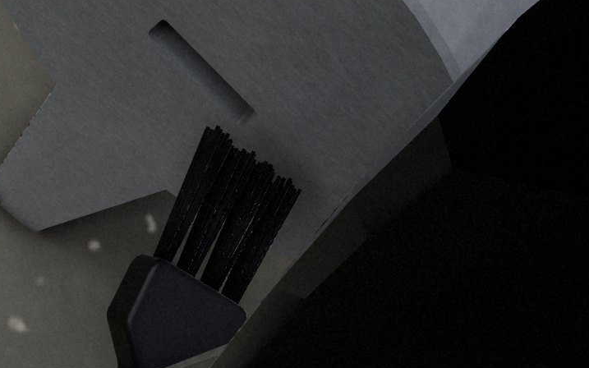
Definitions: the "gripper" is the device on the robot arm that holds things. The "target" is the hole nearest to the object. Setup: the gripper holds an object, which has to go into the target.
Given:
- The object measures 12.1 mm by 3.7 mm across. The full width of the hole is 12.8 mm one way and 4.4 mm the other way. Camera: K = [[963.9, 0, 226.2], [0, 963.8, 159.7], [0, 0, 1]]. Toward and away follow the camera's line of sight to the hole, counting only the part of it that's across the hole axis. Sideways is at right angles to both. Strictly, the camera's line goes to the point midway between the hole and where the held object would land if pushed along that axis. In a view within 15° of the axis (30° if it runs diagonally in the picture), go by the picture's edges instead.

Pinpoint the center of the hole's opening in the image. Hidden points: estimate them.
(203, 74)
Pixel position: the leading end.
(257, 153)
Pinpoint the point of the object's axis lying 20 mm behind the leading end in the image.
(159, 357)
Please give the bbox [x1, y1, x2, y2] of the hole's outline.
[146, 17, 260, 126]
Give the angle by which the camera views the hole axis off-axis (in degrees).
60.9 degrees
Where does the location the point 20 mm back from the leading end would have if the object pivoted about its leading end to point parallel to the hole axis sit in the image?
(120, 323)
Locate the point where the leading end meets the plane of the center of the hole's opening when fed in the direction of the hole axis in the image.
(283, 121)
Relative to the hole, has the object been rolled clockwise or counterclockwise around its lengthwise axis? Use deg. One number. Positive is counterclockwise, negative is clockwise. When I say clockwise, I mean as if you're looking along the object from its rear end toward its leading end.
-20.2
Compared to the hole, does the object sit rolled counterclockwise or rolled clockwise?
clockwise
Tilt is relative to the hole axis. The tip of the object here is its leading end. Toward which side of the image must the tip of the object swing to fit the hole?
Right
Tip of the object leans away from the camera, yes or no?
No
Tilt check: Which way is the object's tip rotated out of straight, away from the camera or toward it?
The tip is rotated 10.7° toward the camera.
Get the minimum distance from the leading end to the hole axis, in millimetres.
9.1 mm
